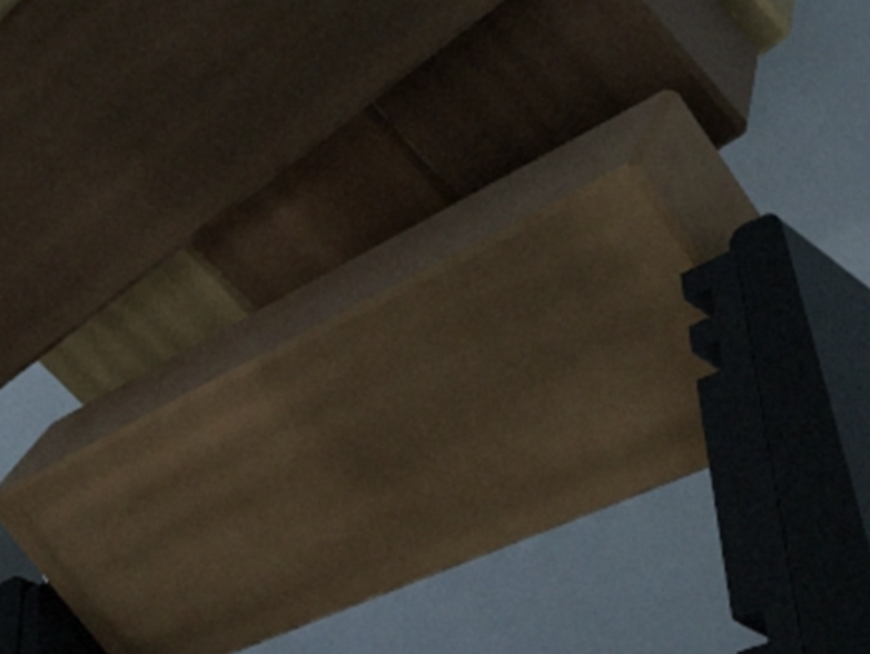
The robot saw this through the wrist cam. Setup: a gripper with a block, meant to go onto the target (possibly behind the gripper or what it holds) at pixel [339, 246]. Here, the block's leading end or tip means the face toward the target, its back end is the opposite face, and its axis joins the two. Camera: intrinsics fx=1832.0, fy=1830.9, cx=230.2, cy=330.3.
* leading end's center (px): (399, 381)
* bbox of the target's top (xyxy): [158, 75, 530, 398]
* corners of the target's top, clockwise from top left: (158, 219), (343, 75), (530, 275), (336, 398)
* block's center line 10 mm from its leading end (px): (358, 449)
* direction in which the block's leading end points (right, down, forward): [0.39, -0.50, 0.77]
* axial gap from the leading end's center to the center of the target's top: 7 mm
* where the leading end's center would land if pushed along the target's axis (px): (418, 330)
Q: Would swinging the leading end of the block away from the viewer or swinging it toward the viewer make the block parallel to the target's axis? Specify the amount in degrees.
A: toward, 1 degree
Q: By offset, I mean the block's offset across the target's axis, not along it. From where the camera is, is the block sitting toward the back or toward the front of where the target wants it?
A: back
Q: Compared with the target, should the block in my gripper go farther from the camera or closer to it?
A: It should go closer to the camera.
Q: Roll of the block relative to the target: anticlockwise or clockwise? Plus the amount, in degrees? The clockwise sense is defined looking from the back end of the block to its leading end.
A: clockwise, 5 degrees
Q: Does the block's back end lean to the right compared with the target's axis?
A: no
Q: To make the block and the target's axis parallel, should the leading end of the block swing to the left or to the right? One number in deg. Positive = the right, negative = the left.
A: -6
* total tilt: 7 degrees
